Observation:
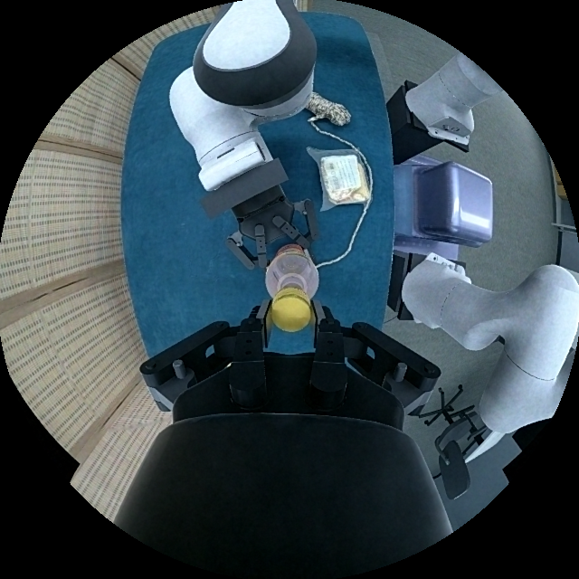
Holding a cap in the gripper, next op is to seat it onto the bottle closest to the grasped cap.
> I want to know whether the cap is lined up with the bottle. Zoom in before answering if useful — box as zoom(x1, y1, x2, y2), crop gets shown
zoom(250, 260, 350, 360)
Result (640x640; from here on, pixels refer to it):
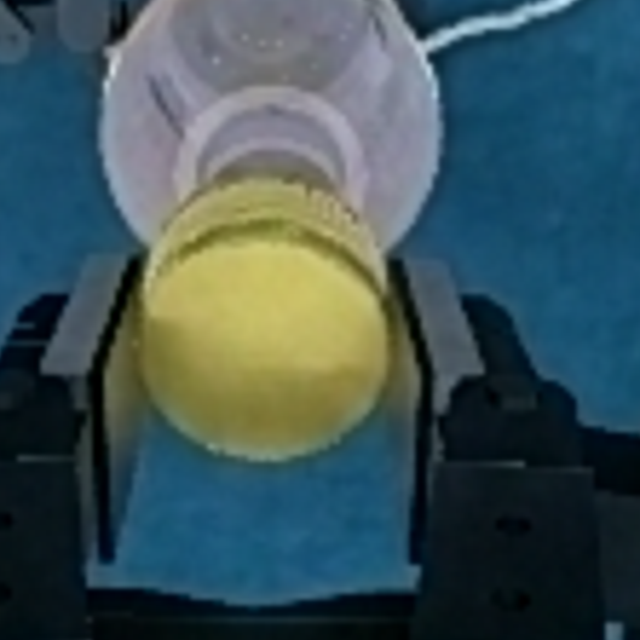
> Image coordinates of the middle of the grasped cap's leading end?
(265, 285)
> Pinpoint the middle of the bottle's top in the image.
(271, 216)
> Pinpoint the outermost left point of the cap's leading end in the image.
(146, 282)
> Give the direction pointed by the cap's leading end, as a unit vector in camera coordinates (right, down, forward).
[0.01, -0.30, 0.95]
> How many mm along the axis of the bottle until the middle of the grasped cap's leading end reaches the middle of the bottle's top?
Unclear at this size: roughly 26 to 47 mm. A closer look would help.
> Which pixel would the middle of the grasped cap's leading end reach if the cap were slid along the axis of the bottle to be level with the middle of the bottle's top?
(268, 202)
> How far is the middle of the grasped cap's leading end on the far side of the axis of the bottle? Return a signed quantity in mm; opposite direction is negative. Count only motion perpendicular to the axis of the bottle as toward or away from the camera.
-2.3
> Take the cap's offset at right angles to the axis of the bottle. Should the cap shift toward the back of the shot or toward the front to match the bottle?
Toward the back
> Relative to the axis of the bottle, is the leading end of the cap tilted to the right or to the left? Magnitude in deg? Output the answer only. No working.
0°
